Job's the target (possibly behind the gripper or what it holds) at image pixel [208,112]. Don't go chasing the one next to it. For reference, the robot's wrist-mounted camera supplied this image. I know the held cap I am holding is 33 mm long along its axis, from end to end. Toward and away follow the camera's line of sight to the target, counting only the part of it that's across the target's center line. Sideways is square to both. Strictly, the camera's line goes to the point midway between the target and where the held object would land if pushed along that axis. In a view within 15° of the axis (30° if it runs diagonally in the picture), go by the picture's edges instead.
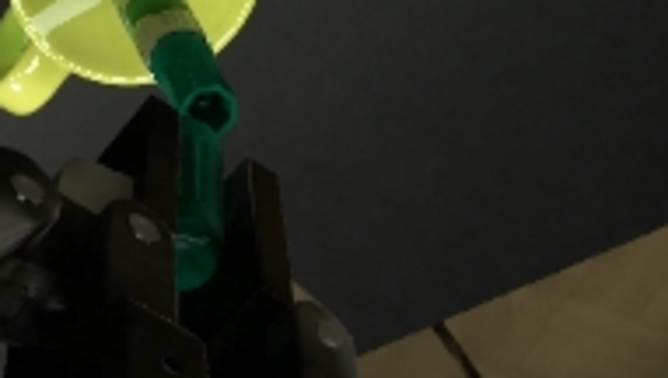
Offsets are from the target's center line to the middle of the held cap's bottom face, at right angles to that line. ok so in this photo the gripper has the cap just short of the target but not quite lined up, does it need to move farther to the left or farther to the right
farther to the right
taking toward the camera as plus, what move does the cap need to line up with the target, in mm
-8.1 mm
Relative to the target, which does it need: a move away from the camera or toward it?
away
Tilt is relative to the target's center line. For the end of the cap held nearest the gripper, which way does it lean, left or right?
left
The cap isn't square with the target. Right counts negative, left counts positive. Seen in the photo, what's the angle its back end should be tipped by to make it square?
-12°
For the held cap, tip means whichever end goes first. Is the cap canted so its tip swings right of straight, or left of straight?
Right
